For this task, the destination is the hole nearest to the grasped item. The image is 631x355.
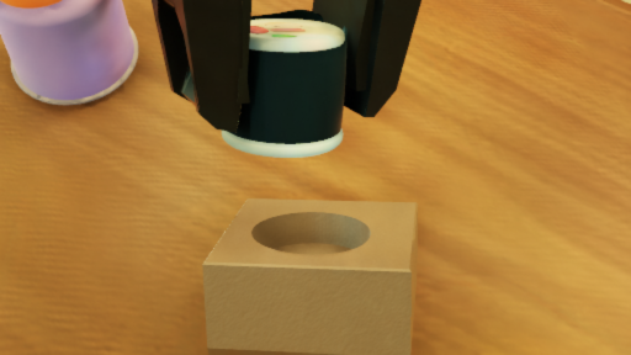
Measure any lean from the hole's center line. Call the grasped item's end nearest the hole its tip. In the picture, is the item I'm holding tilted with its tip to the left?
Yes
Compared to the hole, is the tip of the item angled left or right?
Left.
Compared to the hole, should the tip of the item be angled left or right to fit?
Right.
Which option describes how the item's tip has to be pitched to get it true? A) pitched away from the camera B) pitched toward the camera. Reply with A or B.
B
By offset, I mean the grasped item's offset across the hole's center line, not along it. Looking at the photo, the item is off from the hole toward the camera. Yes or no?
Yes
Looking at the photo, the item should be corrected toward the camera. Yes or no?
No
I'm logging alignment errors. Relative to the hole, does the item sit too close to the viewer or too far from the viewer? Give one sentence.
It sits too close to the viewer.
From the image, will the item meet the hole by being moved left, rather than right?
No
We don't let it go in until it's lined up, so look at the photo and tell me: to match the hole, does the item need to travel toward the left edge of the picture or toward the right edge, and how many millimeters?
Toward the right edge, 7 mm
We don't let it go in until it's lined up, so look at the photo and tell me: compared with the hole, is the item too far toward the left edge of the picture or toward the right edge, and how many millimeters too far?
Toward the left edge, 7 mm
